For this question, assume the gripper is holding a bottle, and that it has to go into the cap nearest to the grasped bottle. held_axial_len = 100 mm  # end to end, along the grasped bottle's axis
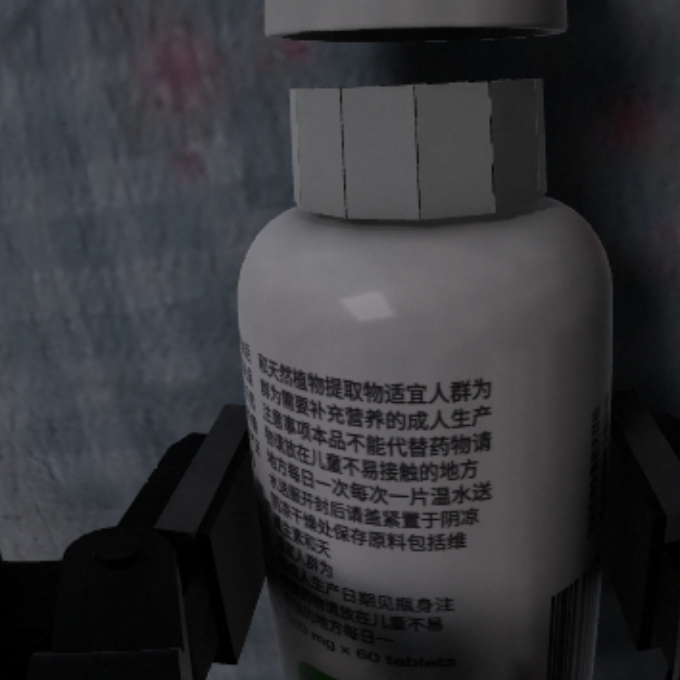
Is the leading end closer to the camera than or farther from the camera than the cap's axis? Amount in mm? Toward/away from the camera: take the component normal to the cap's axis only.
Hard to tell from this view: somewhere between 11 mm closer and 10 mm farther. I'd look again from closer, or from another side.

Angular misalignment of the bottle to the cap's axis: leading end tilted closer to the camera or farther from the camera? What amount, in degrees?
1° farther

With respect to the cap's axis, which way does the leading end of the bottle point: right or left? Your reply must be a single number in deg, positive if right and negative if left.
-1

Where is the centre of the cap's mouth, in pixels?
(416, 35)

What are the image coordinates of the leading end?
(415, 83)

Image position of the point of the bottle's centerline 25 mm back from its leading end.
(422, 274)

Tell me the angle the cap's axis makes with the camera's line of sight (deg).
87

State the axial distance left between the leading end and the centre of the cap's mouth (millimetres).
6

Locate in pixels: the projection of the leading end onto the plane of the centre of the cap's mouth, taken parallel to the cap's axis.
(414, 36)

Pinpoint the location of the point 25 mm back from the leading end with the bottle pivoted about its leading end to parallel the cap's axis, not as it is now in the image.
(419, 273)

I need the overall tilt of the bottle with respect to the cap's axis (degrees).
1

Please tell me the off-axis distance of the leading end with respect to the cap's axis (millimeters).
2
